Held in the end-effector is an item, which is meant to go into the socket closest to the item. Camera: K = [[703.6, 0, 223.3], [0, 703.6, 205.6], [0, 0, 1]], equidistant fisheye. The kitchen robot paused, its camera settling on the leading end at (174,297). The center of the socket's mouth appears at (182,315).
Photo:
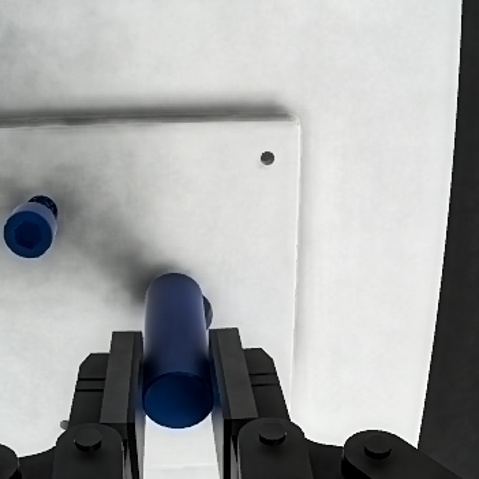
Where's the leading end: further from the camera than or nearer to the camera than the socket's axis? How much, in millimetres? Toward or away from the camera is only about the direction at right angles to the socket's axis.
6.1 mm nearer

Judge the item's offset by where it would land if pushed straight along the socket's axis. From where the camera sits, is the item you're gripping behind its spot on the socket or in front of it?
In front

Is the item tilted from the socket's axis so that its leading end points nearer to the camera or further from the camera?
Nearer

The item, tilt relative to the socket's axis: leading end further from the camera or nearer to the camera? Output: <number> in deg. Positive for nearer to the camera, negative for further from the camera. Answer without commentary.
4

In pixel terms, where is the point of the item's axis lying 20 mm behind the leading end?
(175,334)

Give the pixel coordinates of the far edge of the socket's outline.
(183,342)

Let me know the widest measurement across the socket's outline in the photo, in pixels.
60

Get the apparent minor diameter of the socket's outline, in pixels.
53

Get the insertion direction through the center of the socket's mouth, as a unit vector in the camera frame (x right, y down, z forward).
[-0.08, -0.30, 0.95]

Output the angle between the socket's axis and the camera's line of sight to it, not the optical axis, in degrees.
26

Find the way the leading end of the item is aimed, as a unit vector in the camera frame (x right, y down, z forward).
[-0.08, -0.36, 0.93]

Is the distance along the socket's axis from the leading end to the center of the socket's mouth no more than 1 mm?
Yes

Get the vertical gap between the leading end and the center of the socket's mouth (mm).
0.7

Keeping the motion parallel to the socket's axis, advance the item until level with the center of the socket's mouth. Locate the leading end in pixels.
(174,296)
